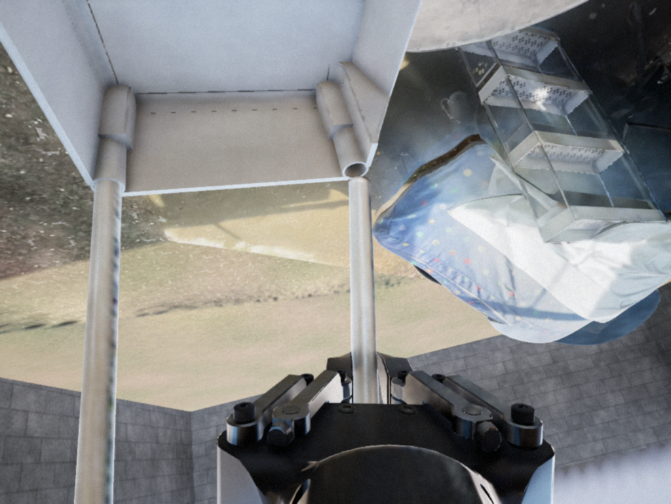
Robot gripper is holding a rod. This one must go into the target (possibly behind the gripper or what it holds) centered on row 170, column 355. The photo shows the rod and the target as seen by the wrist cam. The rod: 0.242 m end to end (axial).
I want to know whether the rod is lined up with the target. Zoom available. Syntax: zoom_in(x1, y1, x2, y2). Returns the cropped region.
zoom_in(310, 130, 420, 240)
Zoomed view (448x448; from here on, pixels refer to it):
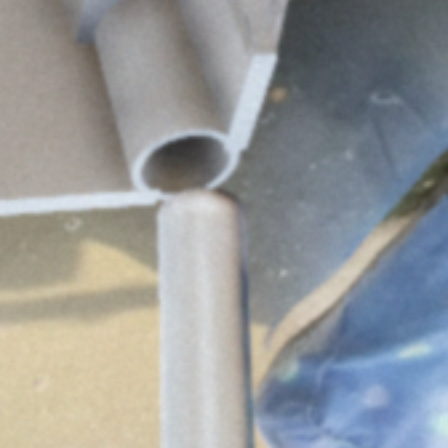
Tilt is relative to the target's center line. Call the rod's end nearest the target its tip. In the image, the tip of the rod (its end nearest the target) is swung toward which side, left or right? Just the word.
right
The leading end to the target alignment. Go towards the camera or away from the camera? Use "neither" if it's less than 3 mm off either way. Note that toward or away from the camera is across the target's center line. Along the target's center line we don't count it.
neither
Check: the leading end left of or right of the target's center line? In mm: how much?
right, 1 mm
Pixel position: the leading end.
(201, 212)
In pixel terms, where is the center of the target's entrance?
(185, 165)
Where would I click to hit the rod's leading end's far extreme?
(208, 237)
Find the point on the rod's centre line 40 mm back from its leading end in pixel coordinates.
(207, 427)
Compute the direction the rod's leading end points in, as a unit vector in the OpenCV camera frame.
[0.00, -0.90, 0.43]
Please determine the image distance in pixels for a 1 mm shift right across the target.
6.1
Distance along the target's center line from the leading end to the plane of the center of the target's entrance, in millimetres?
9 mm
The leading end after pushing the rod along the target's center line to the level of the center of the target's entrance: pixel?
(190, 171)
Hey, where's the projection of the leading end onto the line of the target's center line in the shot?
(197, 207)
